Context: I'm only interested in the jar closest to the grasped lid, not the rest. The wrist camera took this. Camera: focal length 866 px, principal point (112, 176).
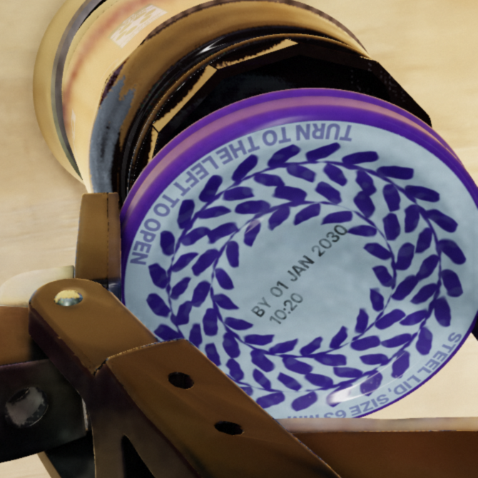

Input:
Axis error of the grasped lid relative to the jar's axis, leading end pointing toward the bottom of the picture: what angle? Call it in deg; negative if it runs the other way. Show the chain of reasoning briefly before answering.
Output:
Leading end at (294, 259)
10 mm back along its center line: (305, 290)
If it were straight, that would be at (313, 280)
The difference has a component of 9.9 px toward the bottom of the picture
At about 5.47 px/mm, that's 9.9 / 5.47 = 1.8 mm
Its tail end leans asin(1.8 / 10) = 10° that way, so its leading end points toward the top of the picture
Answer: -10
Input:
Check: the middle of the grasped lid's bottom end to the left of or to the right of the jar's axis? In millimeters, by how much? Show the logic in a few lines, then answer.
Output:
Leading end at (294, 259), jar at (294, 202)
Gap along the axis ≈ 9.3 mm
Pushed straight on, it lands at (277, 242)
Its miss has a component of 14.9 px left
Scale that way ≈ 5.08 px/mm
Offset = 14.9 / 5.08 = 2.9 mm
Answer: 2.9 mm left
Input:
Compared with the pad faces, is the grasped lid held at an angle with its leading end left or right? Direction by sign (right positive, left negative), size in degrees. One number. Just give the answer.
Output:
0
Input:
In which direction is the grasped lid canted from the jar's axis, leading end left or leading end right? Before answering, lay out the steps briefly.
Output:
Leading end at (294, 259)
10 mm back along its center line: (305, 290)
If it were straight, that would be at (313, 280)
The difference has a component of 7.3 px left
At about 5.66 px/mm, that's 7.3 / 5.66 = 1.3 mm
Its tail end leans asin(1.3 / 10) = 7° that way, so its leading end points right
Answer: right
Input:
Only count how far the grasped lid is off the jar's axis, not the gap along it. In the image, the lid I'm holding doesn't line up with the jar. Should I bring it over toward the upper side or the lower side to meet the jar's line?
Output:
upper
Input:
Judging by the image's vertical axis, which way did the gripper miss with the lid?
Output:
Down
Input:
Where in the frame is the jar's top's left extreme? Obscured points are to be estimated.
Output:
(138, 208)
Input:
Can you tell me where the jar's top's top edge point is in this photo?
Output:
(304, 43)
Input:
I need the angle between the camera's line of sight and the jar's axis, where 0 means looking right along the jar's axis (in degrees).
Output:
26
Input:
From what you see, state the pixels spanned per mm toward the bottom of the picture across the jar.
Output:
5.1
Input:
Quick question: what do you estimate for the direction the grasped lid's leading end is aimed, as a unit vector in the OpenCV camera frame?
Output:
[0.00, -0.44, 0.90]
